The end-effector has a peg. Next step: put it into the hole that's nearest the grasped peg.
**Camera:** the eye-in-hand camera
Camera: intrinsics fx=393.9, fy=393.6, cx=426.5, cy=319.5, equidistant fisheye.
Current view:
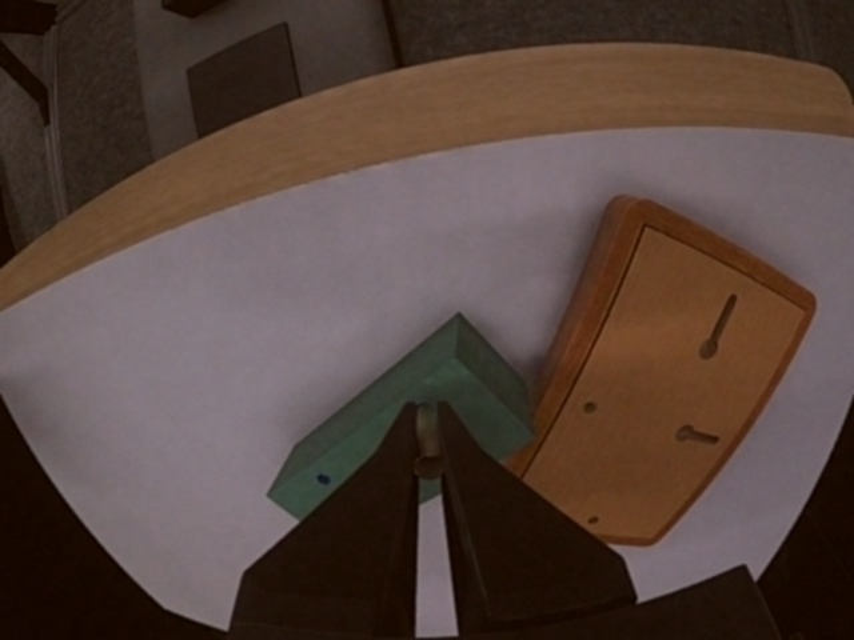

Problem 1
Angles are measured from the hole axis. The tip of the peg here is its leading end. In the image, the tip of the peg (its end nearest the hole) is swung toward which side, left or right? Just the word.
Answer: left

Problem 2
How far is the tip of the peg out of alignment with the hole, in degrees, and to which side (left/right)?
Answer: 5 degrees, left

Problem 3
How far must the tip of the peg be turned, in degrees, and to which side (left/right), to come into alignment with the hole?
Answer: 5 degrees, right

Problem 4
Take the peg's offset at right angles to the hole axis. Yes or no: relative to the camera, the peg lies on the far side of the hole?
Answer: No

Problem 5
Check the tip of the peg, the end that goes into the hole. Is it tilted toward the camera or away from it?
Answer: Away from it

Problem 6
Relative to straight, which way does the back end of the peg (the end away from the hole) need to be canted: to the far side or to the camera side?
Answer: Far side
